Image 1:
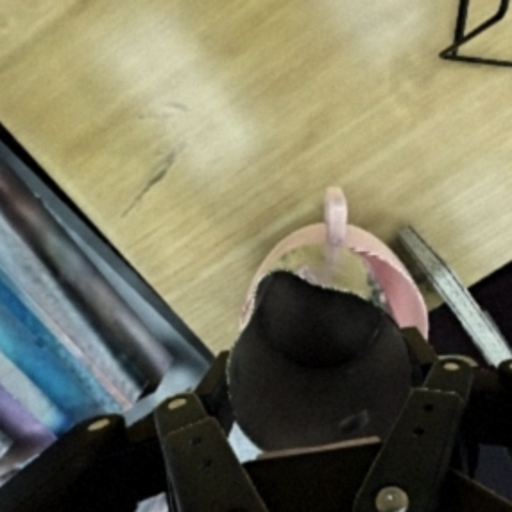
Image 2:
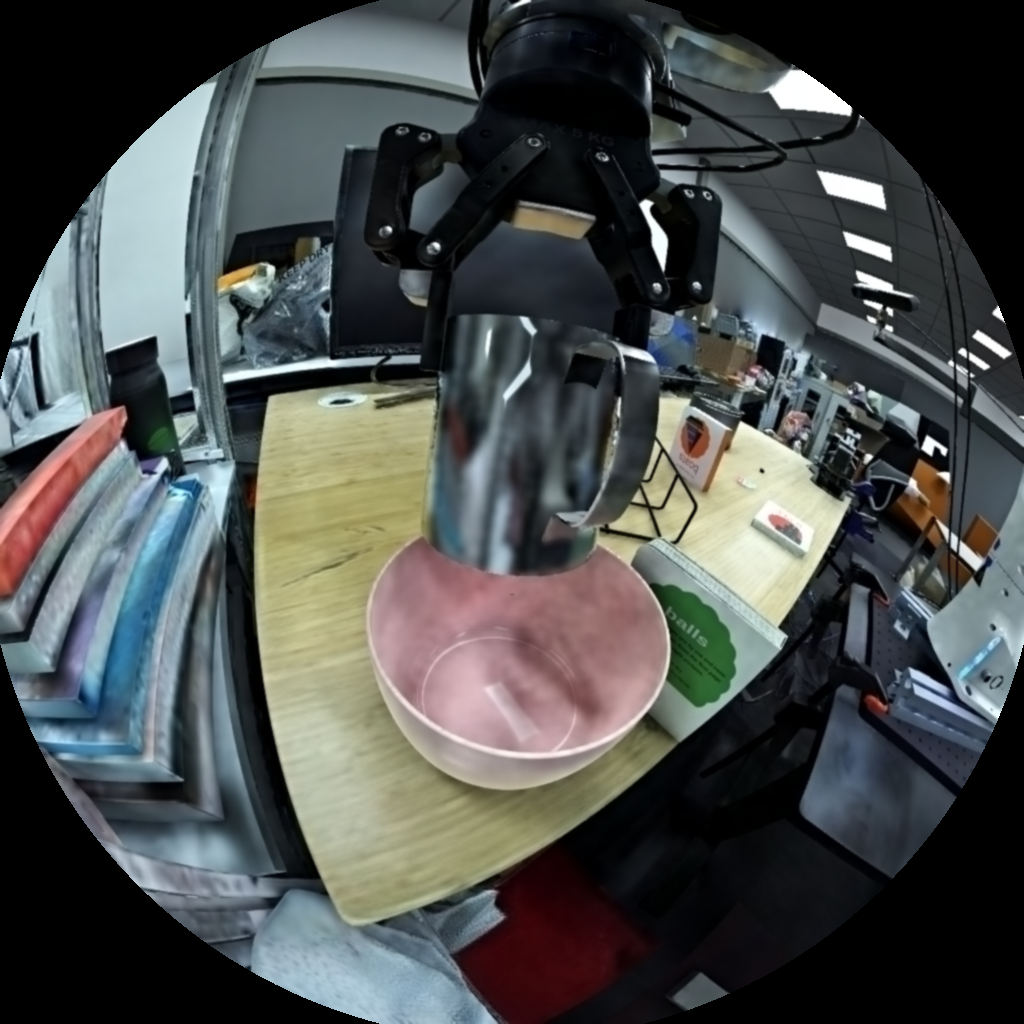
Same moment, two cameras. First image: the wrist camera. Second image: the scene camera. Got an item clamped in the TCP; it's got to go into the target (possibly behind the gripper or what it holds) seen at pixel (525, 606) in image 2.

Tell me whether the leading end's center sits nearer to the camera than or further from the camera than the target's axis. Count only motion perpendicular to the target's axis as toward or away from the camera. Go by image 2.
Further
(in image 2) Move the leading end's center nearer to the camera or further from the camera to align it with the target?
Nearer
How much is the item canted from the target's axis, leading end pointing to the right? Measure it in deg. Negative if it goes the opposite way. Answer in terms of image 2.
2
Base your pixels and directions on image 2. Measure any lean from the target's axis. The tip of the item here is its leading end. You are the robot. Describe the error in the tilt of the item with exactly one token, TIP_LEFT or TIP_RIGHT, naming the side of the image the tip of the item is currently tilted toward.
TIP_RIGHT
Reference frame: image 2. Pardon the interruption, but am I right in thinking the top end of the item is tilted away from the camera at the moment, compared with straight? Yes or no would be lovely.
Yes
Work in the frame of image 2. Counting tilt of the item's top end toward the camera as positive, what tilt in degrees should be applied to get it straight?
11°
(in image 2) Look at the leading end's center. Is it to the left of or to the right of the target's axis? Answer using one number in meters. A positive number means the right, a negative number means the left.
-0.0135
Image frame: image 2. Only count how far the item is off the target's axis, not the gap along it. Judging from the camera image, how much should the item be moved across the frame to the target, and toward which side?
13.5 mm toward the right
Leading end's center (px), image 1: [320, 306]
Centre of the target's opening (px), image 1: [335, 336]
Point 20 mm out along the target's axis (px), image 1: [337, 355]
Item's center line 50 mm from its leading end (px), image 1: [321, 341]
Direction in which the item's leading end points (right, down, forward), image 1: [-0.07, -0.07, 0.99]
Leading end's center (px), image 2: [509, 528]
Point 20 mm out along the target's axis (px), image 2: [534, 570]
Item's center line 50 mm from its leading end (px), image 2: [524, 414]
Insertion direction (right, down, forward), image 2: [-0.14, 0.82, 0.55]
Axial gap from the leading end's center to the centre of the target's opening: 0.0148 m
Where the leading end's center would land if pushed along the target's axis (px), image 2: [504, 553]
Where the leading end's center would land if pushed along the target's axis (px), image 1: [320, 294]
